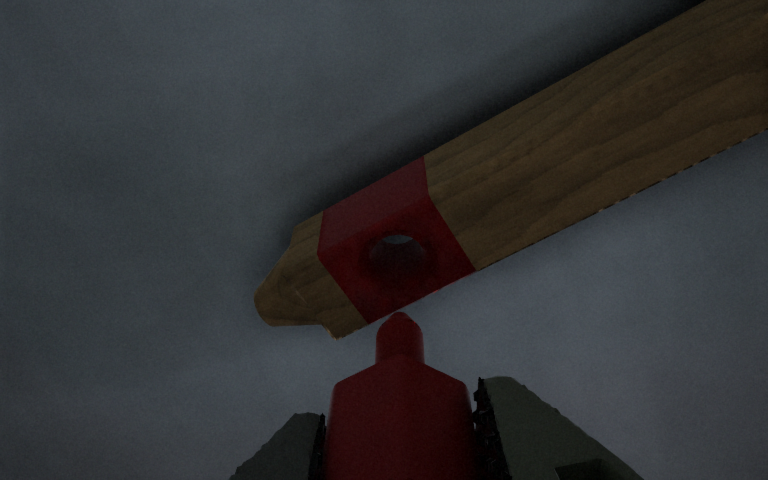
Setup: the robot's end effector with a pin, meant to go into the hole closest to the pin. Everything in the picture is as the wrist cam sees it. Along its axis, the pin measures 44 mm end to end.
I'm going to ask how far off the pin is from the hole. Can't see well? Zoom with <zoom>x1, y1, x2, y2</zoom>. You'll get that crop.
<zoom>270, 150, 600, 480</zoom>
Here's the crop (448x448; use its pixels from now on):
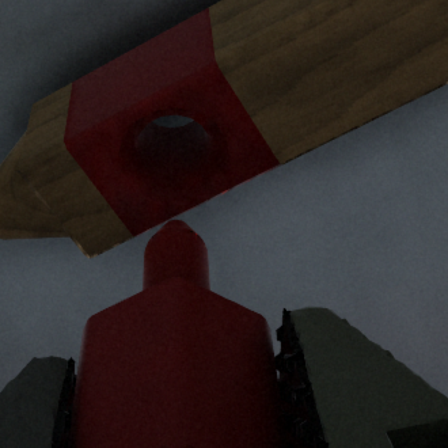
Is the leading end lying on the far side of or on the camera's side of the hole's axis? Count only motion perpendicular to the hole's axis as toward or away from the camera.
Far side
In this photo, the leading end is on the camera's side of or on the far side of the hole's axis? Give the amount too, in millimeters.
Far side, 6.8 mm
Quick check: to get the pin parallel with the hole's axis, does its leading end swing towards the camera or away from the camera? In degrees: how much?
Towards, 5 degrees
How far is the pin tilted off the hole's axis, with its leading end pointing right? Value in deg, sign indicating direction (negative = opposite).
1
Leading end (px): (175, 230)
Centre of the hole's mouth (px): (174, 156)
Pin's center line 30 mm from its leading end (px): (177, 416)
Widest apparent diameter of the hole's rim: 100 px
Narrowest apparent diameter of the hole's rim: 84 px
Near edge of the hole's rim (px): (172, 112)
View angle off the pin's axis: 32 degrees
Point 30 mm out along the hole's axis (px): (180, 337)
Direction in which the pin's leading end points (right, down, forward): [0.02, -0.43, 0.90]
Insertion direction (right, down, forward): [0.00, -0.50, 0.87]
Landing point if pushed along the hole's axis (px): (175, 205)
